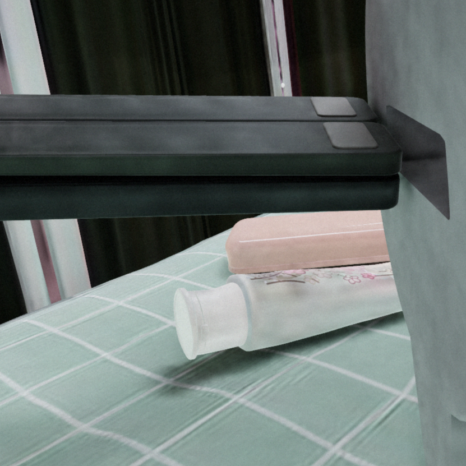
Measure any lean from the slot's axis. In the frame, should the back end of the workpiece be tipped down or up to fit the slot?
down

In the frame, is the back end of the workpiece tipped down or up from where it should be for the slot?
up

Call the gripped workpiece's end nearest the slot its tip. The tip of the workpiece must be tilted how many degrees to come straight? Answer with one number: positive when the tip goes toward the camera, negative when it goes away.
+3°

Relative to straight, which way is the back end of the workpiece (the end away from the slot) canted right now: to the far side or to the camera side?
Camera side

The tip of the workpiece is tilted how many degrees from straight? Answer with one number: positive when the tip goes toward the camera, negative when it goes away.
-3°

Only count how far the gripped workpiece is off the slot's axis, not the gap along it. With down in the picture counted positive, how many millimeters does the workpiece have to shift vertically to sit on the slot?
2.7 mm

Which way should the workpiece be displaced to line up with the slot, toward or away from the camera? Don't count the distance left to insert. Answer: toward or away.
toward

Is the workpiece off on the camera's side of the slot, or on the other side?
the other side
